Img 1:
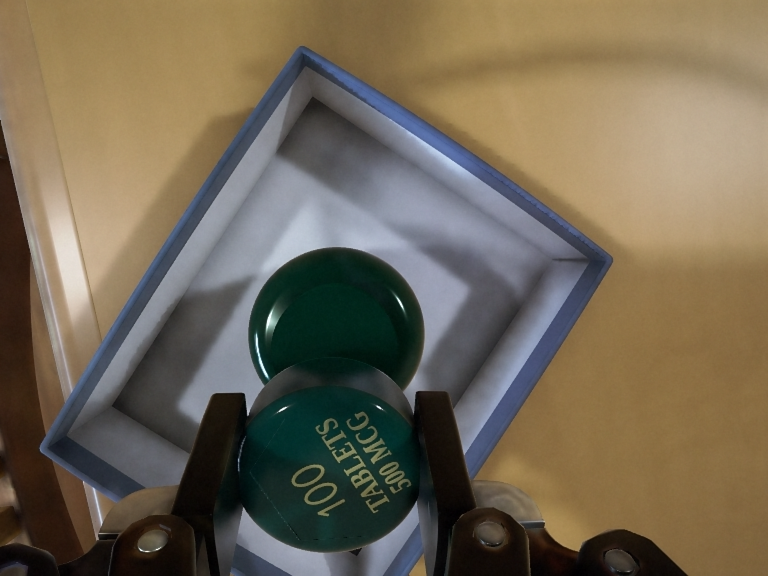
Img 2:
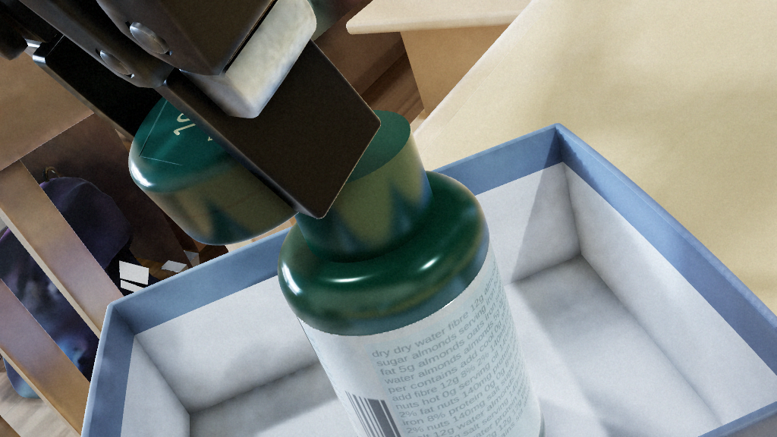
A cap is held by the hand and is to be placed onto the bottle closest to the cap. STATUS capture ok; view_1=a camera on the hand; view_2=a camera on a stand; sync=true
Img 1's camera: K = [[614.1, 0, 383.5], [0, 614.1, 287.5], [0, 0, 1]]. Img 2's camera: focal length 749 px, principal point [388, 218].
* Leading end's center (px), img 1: [331, 433]
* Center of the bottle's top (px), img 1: [334, 350]
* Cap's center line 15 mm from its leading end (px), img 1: [329, 469]
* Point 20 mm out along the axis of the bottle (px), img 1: [332, 365]
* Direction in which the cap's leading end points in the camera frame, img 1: [-0.05, -0.28, 0.96]
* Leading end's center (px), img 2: [265, 168]
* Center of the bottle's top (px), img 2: [341, 147]
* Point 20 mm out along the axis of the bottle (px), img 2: [308, 64]
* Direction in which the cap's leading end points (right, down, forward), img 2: [0.44, 0.63, 0.64]
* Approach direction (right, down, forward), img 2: [0.30, 0.78, 0.54]
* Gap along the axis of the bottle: 6.9 mm
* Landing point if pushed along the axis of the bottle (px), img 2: [278, 196]
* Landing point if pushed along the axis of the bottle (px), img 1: [332, 425]

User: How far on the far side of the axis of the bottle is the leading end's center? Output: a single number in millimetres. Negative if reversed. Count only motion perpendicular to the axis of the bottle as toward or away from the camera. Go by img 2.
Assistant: -9.1

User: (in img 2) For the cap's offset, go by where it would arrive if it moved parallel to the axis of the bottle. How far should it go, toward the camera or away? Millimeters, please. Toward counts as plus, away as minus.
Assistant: -9.1 mm

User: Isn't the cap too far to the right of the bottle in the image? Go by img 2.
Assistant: No

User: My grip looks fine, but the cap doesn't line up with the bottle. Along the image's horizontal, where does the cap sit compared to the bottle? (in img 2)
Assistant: To the left of it.

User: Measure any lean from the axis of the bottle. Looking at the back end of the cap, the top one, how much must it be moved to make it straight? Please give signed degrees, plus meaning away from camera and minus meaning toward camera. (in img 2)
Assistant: +7°

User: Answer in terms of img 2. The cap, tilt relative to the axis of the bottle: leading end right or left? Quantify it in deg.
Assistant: Right, 11°

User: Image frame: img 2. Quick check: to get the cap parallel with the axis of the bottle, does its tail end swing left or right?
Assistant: Right
